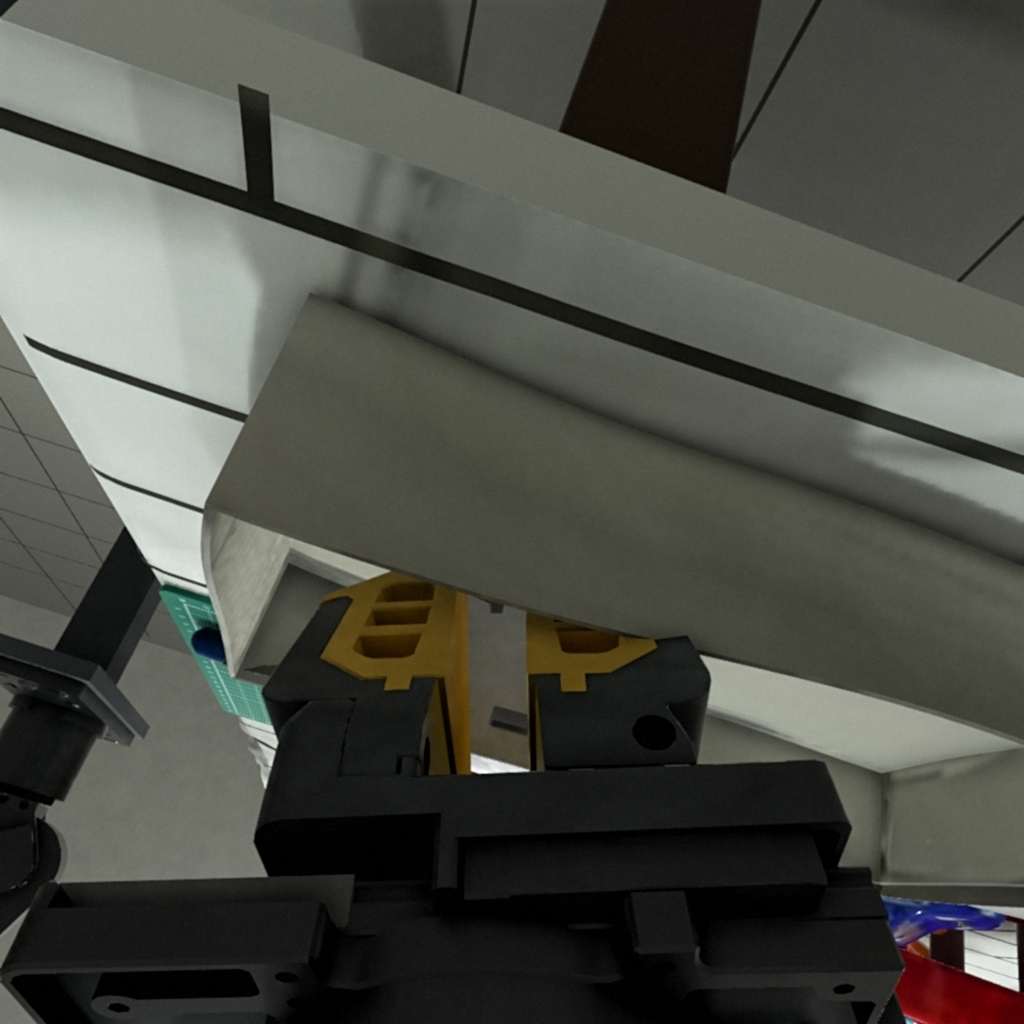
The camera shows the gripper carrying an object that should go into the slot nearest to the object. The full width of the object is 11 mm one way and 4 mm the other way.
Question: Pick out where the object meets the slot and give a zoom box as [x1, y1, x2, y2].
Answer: [380, 530, 660, 810]
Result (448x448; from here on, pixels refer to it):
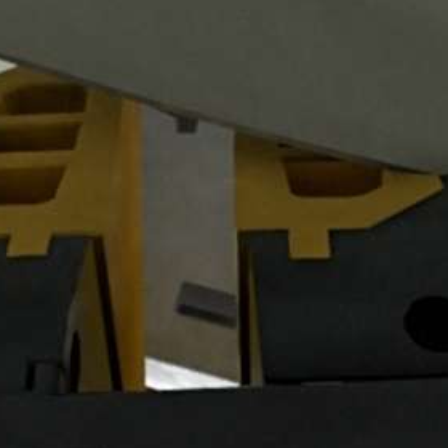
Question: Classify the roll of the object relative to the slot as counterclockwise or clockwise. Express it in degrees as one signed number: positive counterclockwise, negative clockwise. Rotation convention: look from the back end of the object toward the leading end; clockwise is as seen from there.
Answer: +16
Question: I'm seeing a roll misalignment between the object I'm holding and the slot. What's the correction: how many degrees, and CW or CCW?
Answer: 16° CW
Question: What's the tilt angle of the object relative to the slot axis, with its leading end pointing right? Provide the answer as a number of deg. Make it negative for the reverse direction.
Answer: +1
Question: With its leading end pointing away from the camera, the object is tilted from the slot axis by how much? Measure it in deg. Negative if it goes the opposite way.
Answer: -7
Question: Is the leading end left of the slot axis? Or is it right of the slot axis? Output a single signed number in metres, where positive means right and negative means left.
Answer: -0.0074
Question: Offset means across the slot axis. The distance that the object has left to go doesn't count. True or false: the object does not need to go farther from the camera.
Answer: True
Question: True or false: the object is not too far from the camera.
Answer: False
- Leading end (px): (186, 123)
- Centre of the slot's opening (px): (214, 306)
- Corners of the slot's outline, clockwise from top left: (181, 280), (255, 300), (247, 332), (172, 312)
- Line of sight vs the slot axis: 15°
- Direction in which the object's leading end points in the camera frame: [-0.04, 0.59, 0.81]
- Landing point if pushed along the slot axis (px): (182, 189)
